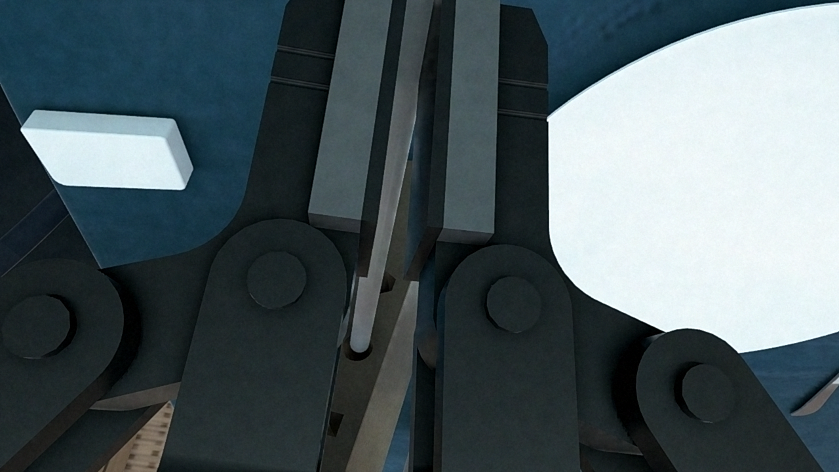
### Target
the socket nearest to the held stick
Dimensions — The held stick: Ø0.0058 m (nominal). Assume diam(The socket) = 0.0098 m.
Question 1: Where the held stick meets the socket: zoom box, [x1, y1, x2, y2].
[310, 290, 410, 390]
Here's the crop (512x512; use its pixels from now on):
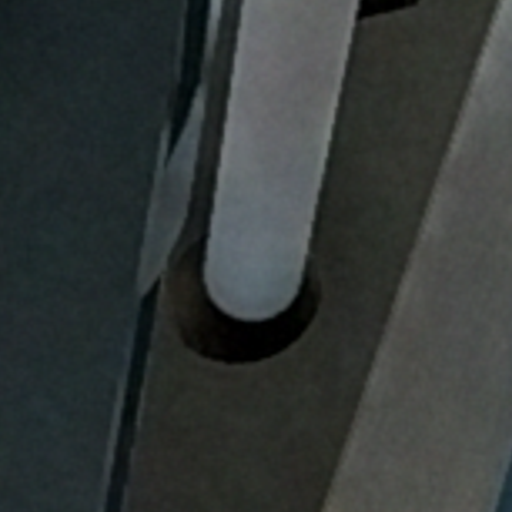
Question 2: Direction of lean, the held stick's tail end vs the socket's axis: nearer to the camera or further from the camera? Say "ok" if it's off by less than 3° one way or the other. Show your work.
Leading end at (251,279)
30 mm back along its center line: (288,68)
If it were straight, that would be at (181,11)
The difference has a component of 76.2 px nearer to the camera
At about 15.68 px/mm, that's 76.2 / 15.68 = 4.9 mm
Its tail end leans asin(4.9 / 30) = 9° that way, so its leading end points further from the camera
So: nearer
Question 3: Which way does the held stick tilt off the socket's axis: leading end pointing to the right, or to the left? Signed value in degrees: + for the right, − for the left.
-9
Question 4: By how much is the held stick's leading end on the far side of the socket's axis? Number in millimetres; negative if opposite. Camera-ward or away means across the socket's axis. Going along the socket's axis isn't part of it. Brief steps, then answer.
Leading end at (251,279), socket at (243,291)
Gap along the axis ≈ 2.4 mm
Pushed straight in, it lands at (256,297)
Its miss has a component of 8.9 px nearer to the camera
Scale that way ≈ 14.25 px/mm
Offset = 8.9 / 14.25 = 0.6 mm
So: -0.6
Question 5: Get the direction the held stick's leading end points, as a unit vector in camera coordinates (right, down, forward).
[-0.15, 0.53, 0.83]
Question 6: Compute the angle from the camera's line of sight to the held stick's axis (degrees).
22
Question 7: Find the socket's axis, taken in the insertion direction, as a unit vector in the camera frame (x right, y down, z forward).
[0.04, 0.63, 0.78]
